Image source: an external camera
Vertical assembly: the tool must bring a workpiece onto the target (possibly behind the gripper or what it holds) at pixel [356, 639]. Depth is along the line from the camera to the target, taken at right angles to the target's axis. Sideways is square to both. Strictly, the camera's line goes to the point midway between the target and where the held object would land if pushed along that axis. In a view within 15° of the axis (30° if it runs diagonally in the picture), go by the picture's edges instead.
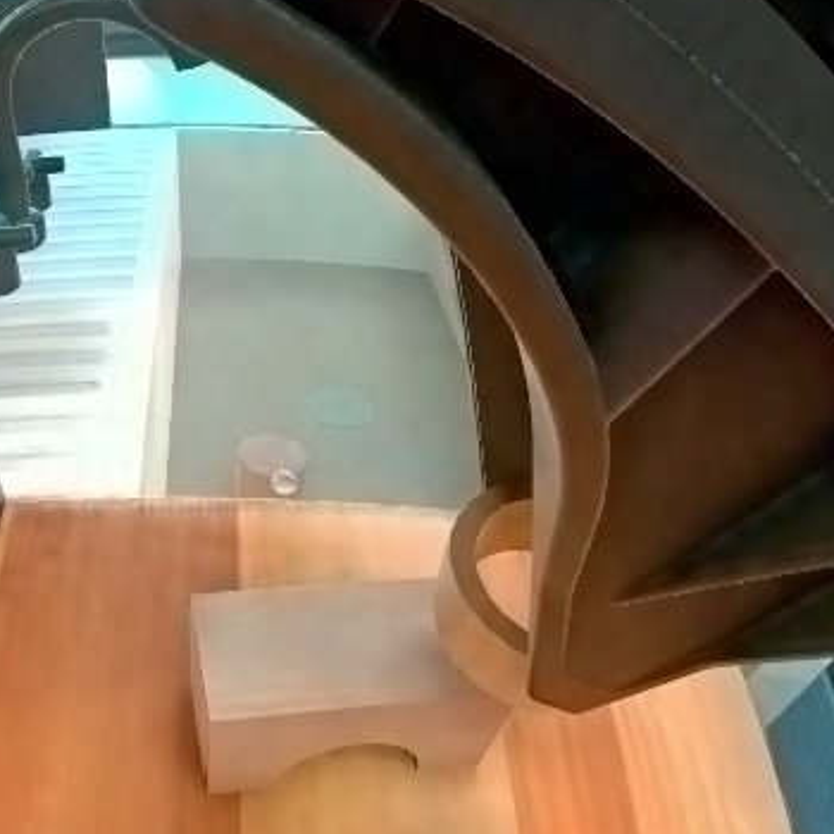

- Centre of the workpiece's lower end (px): [536, 617]
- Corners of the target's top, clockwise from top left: [187, 593], [478, 573], [524, 692], [207, 722]
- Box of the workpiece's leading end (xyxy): [432, 532, 633, 714]
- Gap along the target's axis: 11.7 mm
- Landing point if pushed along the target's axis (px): [516, 654]
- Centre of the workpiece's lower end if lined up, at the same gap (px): [367, 600]
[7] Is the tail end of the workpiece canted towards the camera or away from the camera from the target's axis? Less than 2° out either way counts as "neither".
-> Towards
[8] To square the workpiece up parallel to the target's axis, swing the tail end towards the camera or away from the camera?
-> Away
